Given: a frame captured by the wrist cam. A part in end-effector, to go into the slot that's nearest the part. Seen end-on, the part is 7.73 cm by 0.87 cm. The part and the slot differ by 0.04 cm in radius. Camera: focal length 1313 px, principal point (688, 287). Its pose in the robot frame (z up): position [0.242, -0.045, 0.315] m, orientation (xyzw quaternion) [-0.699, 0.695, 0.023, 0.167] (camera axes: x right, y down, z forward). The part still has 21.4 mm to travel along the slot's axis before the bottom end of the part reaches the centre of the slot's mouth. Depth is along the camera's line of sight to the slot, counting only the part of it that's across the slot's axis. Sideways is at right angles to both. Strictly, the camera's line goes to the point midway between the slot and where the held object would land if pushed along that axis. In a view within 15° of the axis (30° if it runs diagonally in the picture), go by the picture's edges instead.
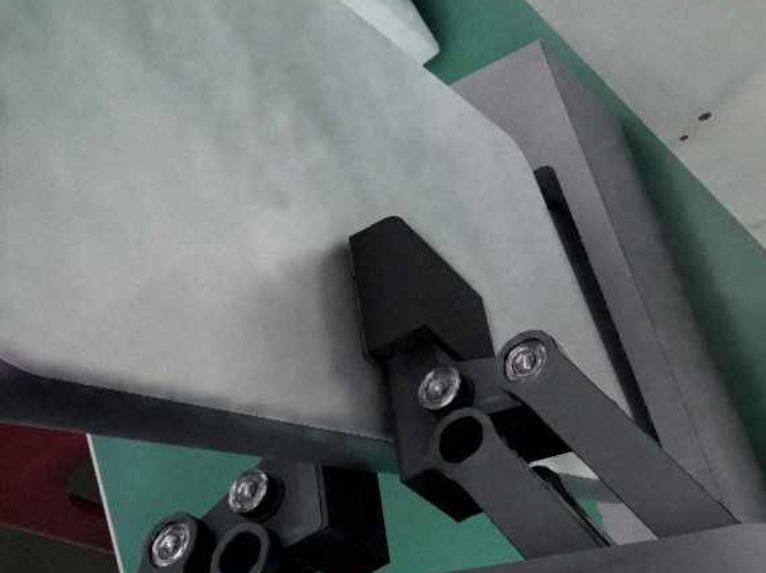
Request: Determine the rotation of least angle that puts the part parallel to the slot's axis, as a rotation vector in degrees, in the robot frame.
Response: [-1, 0, 0]
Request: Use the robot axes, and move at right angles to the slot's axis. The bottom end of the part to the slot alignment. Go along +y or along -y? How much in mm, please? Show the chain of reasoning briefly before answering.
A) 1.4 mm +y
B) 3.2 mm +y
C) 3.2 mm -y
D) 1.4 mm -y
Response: Move toward the bottom of the picture ≈ 0.0 mm, along [-0.90, 0.44, 0.00]
Move to the far side ≈ 3.5 mm, along [0.44, 0.90, 0.00]
y: 0.0 × 0.44 + 3.5 × 0.9 = 3.2 mm
So: B
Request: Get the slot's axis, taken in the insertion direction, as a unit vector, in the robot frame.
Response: [0.00, 0.00, -1.00]
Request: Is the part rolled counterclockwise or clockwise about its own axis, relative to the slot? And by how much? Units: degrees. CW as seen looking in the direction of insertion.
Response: 1° counterclockwise
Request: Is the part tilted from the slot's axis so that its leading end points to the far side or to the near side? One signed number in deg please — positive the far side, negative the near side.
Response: 1
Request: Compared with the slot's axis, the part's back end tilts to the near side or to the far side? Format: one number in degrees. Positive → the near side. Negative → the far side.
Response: 1
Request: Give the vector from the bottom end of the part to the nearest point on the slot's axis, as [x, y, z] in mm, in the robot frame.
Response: [1.6, 3.1, 0.0]
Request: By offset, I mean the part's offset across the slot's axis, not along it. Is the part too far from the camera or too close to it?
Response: Too close to the camera, by 3.5 mm.
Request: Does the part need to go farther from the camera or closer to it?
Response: Farther from the camera, by 3.5 mm.
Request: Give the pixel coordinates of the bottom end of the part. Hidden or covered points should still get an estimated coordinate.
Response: (571, 318)
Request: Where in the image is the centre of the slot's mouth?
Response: (592, 329)
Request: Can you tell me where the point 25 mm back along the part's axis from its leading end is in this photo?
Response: (523, 293)
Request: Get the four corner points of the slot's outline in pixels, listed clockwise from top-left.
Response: (513, 180), (551, 161), (679, 491), (638, 510)
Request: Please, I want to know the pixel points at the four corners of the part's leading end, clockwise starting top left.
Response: (492, 177), (528, 159), (656, 470), (616, 489)
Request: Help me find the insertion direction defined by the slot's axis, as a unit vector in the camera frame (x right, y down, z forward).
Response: [0.26, 0.20, 0.94]
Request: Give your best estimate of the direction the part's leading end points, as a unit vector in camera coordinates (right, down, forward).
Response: [0.25, 0.20, 0.95]
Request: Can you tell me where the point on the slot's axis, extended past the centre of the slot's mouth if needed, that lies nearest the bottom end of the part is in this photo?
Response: (556, 310)
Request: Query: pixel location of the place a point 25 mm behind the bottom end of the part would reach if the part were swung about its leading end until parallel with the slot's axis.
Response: (522, 293)
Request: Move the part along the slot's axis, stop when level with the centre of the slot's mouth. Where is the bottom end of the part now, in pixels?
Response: (606, 336)
